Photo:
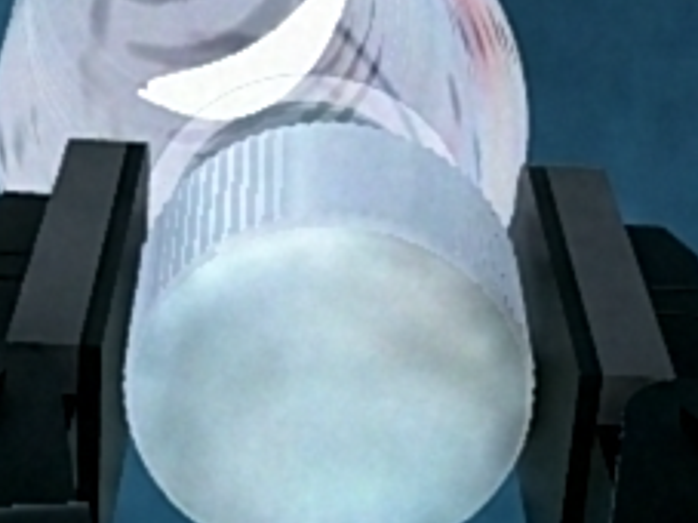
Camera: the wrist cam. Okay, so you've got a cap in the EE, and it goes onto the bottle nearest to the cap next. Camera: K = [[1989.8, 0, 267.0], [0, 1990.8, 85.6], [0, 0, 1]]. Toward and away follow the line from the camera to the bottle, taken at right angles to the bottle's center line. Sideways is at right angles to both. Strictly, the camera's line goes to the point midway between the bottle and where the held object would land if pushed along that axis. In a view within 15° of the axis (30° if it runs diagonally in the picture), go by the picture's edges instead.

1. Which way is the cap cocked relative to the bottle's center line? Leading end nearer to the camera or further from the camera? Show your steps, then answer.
Leading end at (327, 292)
10 mm back along its center line: (328, 353)
If it were straight, that would be at (341, 328)
The difference has a component of 19.3 px further from the camera
At about 11.7 px/mm, that's 19.3 / 11.7 = 1.6 mm
Its back end leans asin(1.6 / 10) = 9° that way, so its leading end points nearer to the camera
Answer: Nearer
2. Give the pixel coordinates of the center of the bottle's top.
(305, 244)
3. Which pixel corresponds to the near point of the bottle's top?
(244, 86)
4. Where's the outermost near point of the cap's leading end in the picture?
(258, 130)
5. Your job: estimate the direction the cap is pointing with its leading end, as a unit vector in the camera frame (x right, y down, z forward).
[0.02, -0.40, 0.92]
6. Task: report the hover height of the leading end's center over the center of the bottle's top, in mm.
15.3 mm
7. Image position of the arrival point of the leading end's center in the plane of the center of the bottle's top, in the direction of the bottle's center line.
(309, 245)
